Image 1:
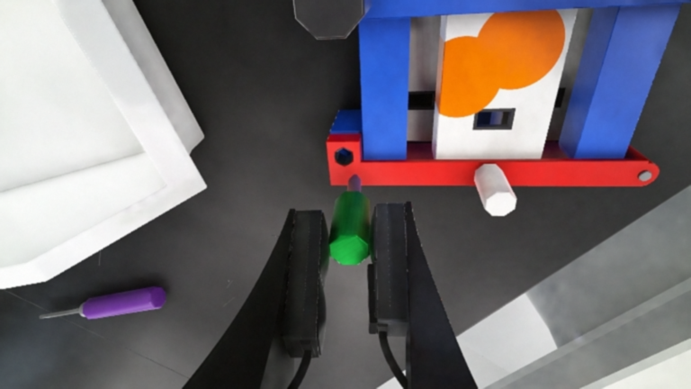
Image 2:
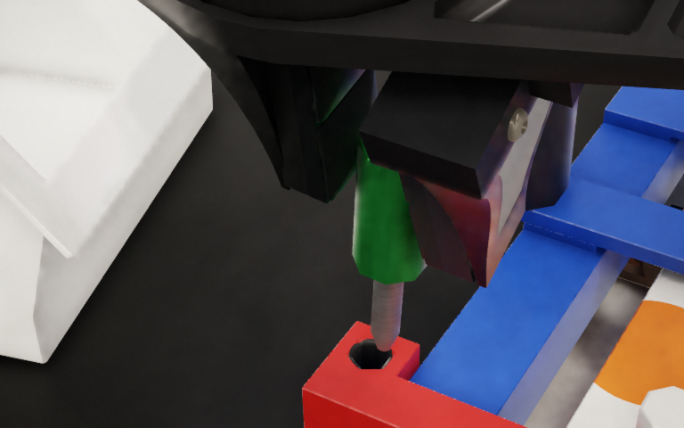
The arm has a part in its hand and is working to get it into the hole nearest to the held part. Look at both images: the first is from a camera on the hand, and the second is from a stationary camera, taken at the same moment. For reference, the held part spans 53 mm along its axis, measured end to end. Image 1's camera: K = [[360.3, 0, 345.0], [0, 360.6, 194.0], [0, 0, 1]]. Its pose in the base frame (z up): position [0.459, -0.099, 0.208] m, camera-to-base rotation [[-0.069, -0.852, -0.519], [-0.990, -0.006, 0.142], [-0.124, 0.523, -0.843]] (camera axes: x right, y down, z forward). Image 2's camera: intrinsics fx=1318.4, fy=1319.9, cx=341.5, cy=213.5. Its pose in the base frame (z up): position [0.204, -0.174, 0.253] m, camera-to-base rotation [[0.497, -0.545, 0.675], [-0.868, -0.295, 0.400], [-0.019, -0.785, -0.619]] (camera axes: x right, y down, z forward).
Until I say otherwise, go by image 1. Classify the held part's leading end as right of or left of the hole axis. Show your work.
Leading end at (355, 176), hole at (343, 156)
Gap along the axis ≈ 9.7 mm
Pushed straight in, it lands at (357, 167)
Its miss has a component of 15.4 px right
Scale that way ≈ 2.05 px/mm
Offset = 15.4 / 2.05 = 7.5 mm
=> right

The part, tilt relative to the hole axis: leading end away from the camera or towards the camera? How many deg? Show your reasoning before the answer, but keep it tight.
If it were straight, the part would be seen about 29° from end-on
It's seen about 29° from end-on
Its rear end leans 29 - 29 = 0°
=> 0 deg

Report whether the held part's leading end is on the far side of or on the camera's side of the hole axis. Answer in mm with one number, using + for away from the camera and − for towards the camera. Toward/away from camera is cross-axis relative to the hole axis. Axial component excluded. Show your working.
Image 1: leading end at (355, 176), hole at (343, 156)
Image 2: leading end at (383, 347), hole at (371, 353)
Let g be the gap along the axis, d the offset away from image 1's camera, and s the offset to the right in image 1
s ≈ 7.5 mm
In image 1 it looks 7.4 mm out along the axis: 0.45 g + 0.89 d - 0.04 s = 7.4
In image 2 it looks 1.3 mm out along the axis: 0.72 g - 0.49 d - 0.5 s = 1.3
Solving: g = 9.6 mm, d = 3.8 mm
=> 3.8

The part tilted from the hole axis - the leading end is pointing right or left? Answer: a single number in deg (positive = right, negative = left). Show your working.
Leading end at (355, 176)
50 mm back along its center line: (349, 245)
If it were straight, that would be at (340, 245)
The difference has a component of 8.3 px right
At about 2.84 px/mm, that's 8.3 / 2.84 = 2.9 mm
Its rear end leans asin(2.9 / 50) = 3° that way, so its leading end points left
=> -3

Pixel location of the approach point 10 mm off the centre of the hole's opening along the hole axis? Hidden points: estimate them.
(341, 166)

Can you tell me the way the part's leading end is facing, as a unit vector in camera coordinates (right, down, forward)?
[0.06, -0.53, 0.85]

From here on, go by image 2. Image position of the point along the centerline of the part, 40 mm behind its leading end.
(394, 198)

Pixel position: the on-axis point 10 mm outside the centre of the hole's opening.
(370, 319)

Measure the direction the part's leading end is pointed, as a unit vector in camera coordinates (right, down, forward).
[-0.03, 0.76, 0.64]

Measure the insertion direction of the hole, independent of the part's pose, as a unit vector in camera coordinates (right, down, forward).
[0.02, 0.78, 0.62]

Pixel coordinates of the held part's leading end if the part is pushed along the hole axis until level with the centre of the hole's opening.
(383, 380)
